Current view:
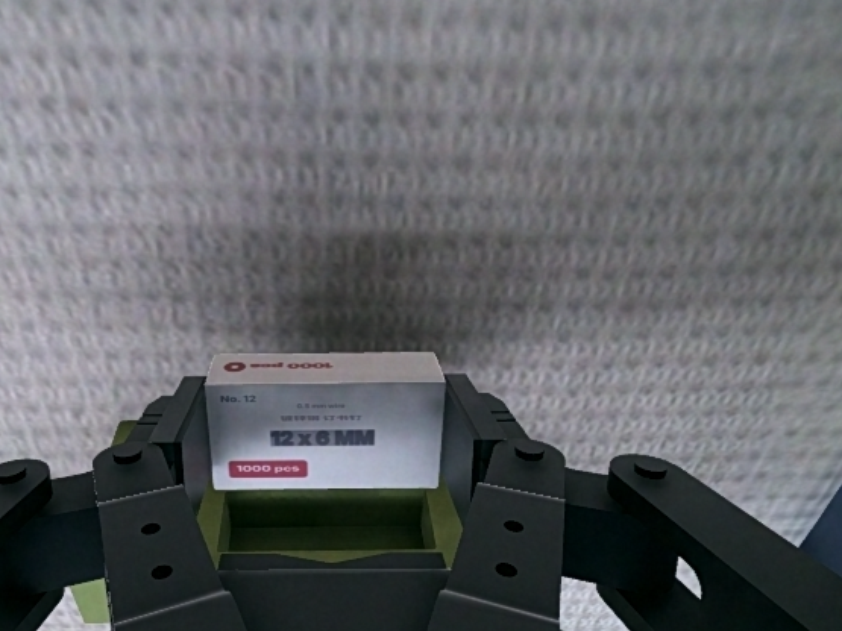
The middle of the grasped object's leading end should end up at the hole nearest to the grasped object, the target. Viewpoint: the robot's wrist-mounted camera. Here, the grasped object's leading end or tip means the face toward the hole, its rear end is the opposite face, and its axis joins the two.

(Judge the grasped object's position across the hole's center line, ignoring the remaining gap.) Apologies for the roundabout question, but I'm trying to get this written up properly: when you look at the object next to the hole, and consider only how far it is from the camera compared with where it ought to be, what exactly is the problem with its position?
It's too close to the camera
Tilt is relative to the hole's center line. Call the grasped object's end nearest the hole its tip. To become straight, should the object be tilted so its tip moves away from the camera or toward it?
It should be tilted so its tip moves away from the camera.
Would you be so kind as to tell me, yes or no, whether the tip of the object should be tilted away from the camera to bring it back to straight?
Yes
